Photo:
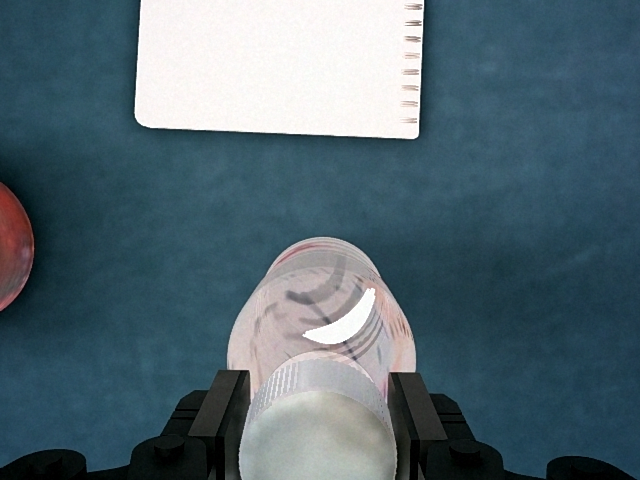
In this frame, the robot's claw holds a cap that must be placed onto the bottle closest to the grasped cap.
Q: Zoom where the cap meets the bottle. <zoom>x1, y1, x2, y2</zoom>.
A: <zoom>170, 210, 440, 480</zoom>
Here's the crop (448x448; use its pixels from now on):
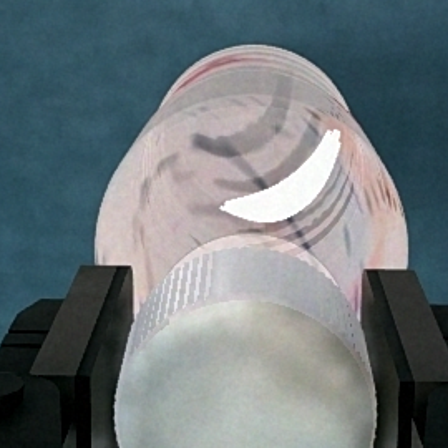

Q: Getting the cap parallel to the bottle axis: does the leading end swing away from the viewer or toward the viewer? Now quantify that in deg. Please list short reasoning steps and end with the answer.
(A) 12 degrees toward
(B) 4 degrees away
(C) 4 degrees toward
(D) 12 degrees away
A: If it were straight, the cap would be seen about 20° from end-on
It's seen about 24° from end-on
Its rear end leans 24 - 20 = 4° away from the viewer, so its leading end points toward the viewer
Answer: B

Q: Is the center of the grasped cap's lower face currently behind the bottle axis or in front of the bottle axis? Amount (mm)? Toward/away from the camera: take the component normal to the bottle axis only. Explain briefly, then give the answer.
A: Leading end at (246, 360), bottle at (249, 334)
Gap along the axis ≈ 24.0 mm
Pushed straight on, it lands at (248, 306)
Its miss has a component of 27.9 px toward the viewer
Scale that way ≈ 6.18 px/mm
Offset = 27.9 / 6.18 = 4.5 mm
Answer: In front, 4.5 mm

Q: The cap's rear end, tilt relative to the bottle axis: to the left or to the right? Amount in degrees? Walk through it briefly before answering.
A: Leading end at (246, 360)
10 mm back along its center line: (246, 393)
If it were straight, that would be at (245, 388)
The difference has a component of 0.2 px to the right
At about 7.83 px/mm, that's 0.2 / 7.83 = 0.0 mm
Its rear end leans asin(0.0 / 10) = 0° that way
Answer: 0 degrees
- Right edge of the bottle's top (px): (351, 336)
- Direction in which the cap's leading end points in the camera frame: [0.01, -0.15, 0.99]
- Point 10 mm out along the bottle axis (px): (248, 356)
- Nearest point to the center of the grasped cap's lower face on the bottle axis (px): (247, 392)
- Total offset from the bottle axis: 4.5 mm
